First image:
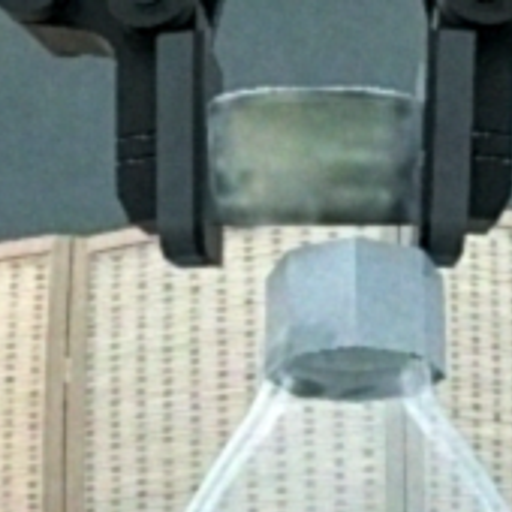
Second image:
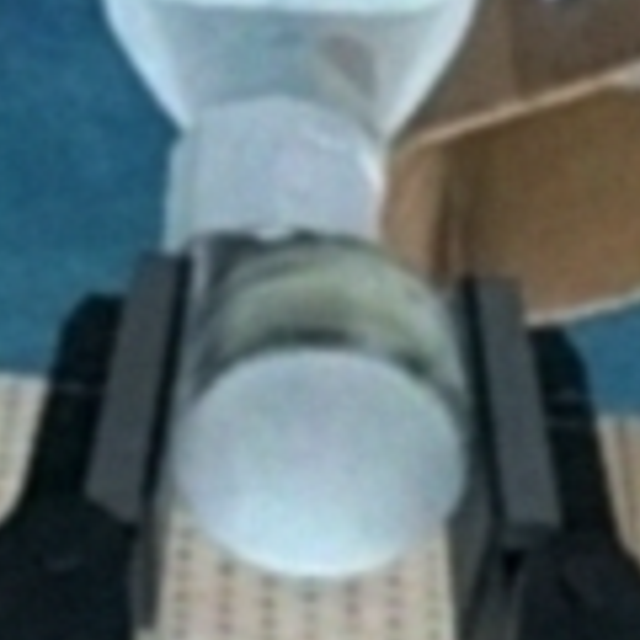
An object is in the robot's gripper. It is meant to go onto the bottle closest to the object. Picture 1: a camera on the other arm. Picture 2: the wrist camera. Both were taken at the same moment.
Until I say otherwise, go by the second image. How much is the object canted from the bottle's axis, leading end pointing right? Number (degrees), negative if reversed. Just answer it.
0

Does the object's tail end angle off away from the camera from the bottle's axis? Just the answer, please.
no

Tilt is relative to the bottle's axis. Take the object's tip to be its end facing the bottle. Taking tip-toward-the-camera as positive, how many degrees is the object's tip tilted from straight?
-33 degrees

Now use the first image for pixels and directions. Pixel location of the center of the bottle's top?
(354, 274)

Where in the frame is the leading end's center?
(315, 220)

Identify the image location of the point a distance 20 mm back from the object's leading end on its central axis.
(315, 102)

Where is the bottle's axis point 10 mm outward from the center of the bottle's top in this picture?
(353, 222)

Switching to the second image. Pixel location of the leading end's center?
(318, 355)

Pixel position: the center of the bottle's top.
(270, 278)

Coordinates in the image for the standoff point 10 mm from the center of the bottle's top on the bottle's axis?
(268, 353)

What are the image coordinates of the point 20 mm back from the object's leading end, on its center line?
(320, 455)

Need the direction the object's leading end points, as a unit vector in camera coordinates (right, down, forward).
[0.03, -0.42, 0.91]

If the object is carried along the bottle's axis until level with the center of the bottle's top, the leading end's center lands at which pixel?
(319, 279)

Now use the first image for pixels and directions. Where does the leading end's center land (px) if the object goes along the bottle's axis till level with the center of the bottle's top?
(315, 274)
